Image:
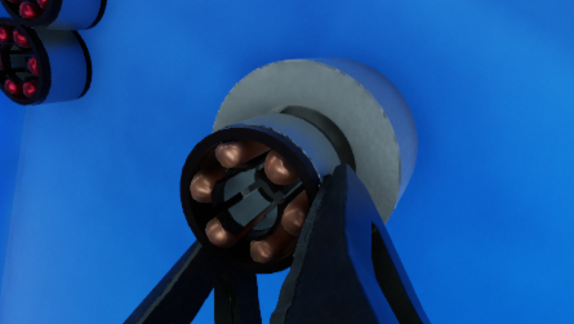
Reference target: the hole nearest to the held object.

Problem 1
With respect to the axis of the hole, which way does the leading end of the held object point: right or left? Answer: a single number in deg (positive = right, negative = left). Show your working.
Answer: Leading end at x=283, y=176
20 mm back along its center line: x=253, y=199
If it were straight, that would be at x=247, y=200
The difference has a component of 5.6 px right
At about 3.76 px/mm, that's 5.6 / 3.76 = 1.5 mm
Its back end leans asin(1.5 / 20) = 4° that way, so its leading end points left
Answer: -4
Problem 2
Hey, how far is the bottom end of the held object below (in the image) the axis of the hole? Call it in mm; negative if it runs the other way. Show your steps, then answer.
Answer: Leading end at x=283, y=176, hole at x=295, y=169
Gap along the axis ≈ 7.4 mm
Pushed straight in, it lands at x=294, y=169
Its miss has a component of 0.9 px down in the image
Scale that way ≈ 3.26 px/mm
Offset = 0.9 / 3.26 = 0.3 mm
Answer: 0.3
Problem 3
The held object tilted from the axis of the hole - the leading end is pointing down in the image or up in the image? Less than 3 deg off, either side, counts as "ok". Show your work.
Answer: Leading end at x=283, y=176
20 mm back along its center line: x=253, y=199
If it were straight, that would be at x=247, y=200
The difference has a component of 1.4 px up in the image
At about 3.98 px/mm, that's 1.4 / 3.98 = 0.4 mm
Its back end leans asin(0.4 / 20) = 1° that way, so its leading end points down in the image
Answer: ok
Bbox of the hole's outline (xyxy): [242, 105, 356, 226]
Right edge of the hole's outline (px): x=356, y=176
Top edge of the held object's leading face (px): x=283, y=113
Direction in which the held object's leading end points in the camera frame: [0.35, -0.32, 0.88]
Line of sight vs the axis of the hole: 28 deg
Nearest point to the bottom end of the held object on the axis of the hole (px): x=284, y=175
